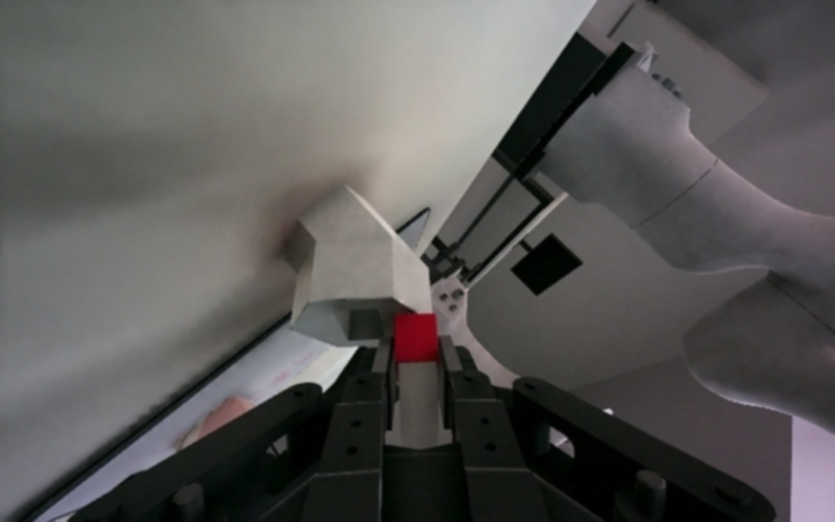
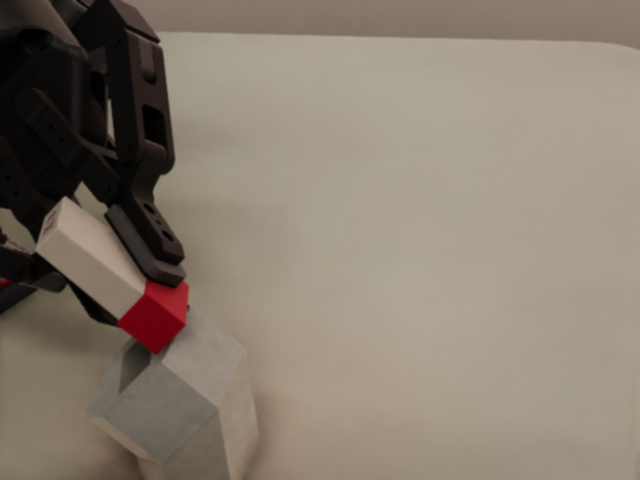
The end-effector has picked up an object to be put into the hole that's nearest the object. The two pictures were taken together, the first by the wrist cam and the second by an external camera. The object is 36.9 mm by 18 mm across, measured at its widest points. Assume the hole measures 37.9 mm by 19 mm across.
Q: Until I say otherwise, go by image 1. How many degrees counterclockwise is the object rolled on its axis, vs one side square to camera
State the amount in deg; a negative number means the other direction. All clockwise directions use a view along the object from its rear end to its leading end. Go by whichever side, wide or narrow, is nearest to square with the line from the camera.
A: -2
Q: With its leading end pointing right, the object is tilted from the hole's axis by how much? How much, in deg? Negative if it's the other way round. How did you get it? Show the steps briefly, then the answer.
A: Leading end at [414, 328]
30 mm back along its center line: [417, 395]
If it were straight, that would be at [418, 395]
The difference has a component of 1.0 px left
At about 2.33 px/mm, that's 1.0 / 2.33 = 0.4 mm
Its rear end leans asin(0.4 / 30) = 1° that way, so its leading end points right
Answer: +1
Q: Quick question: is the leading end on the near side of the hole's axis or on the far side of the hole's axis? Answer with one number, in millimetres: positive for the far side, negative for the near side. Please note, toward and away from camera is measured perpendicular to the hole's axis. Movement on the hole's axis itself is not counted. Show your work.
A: Image 1: leading end at [414, 328], hole at [361, 326]
Image 2: leading end at [173, 320], hole at [136, 359]
Let g be the gap along the axis, d the offset away from image 1's camera, and s the offset to the right in image 1
s ≈ 24.6 mm
In image 1 it looks 1.2 mm out along the axis: 0.93 g + 0.37 d - 0.03 s = 1.2
In image 2 it looks -1.7 mm out along the axis: 0.97 g - 0.23 d - 0.11 s = -1.7
Solving: g = 1.4 mm, d = 1.6 mm
Answer: +1.6
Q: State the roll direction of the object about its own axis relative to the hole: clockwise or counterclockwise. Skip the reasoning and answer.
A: Clockwise
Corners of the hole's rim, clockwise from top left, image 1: [332, 310], [377, 308], [385, 338], [348, 341]
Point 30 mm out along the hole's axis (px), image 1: [359, 393]
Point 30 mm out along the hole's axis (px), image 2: [79, 314]
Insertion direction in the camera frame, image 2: [0.73, 0.62, 0.29]
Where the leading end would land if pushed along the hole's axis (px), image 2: [176, 322]
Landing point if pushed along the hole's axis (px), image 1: [414, 326]
